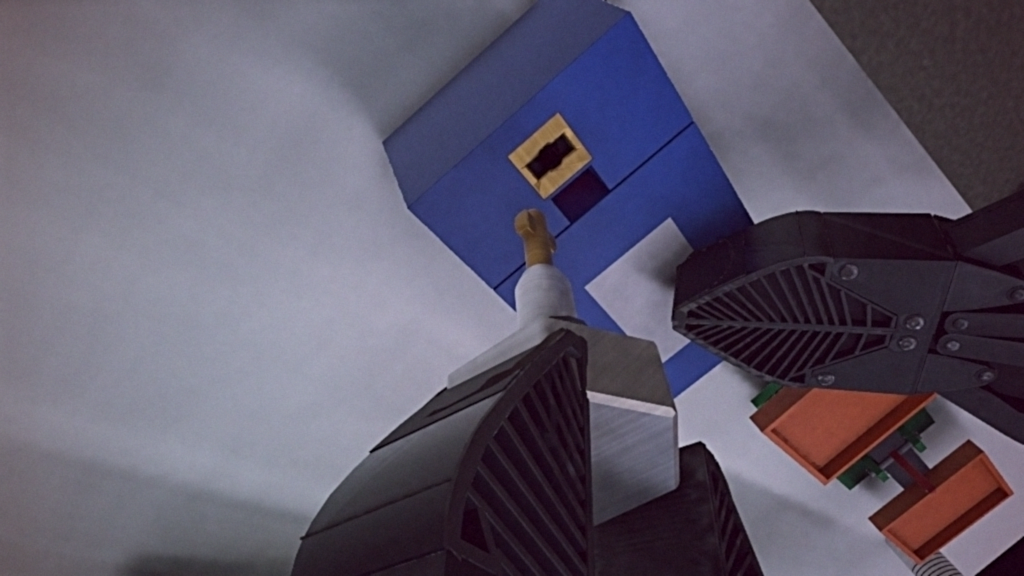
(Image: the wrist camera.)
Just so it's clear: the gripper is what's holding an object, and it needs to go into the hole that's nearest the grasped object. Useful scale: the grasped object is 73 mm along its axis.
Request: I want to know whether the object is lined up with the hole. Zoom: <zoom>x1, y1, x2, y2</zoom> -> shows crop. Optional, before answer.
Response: <zoom>400, 80, 670, 350</zoom>
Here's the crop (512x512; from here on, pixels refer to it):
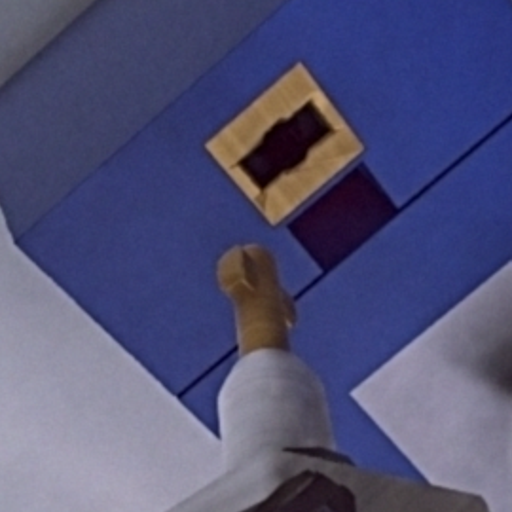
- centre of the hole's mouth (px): [286, 147]
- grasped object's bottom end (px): [251, 253]
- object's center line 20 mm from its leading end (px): [265, 350]
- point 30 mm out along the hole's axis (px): [367, 233]
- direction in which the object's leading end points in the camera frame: [-0.05, -0.65, 0.76]
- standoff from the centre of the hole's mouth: 22.7 mm
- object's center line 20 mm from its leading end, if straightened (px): [306, 326]
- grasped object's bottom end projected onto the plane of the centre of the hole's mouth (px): [201, 185]

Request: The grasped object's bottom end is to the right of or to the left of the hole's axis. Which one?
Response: left

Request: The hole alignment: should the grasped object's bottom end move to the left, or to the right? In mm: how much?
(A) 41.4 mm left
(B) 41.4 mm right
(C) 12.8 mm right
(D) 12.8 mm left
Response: C

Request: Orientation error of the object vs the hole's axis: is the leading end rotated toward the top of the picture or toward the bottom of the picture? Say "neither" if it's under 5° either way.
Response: up

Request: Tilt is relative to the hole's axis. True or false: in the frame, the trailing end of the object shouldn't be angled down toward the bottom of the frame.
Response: True

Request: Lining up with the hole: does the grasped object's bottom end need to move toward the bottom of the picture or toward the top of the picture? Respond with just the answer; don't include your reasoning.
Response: up

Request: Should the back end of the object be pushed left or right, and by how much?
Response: Right, 14°

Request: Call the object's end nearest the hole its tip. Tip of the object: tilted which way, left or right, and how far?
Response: 14° to the right
